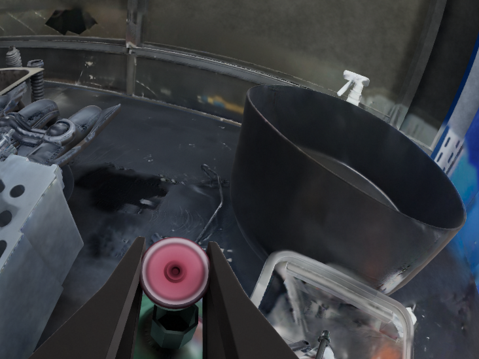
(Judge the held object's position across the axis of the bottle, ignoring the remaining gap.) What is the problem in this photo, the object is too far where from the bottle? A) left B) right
A
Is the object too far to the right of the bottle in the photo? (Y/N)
N
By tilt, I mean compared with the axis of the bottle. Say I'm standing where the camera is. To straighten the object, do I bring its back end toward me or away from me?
Away
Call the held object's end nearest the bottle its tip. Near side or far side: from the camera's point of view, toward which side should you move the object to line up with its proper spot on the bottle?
Near side
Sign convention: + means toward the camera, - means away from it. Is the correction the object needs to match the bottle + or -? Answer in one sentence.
The correction is +.
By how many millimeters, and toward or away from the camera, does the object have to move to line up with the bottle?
9.3 mm toward the camera.
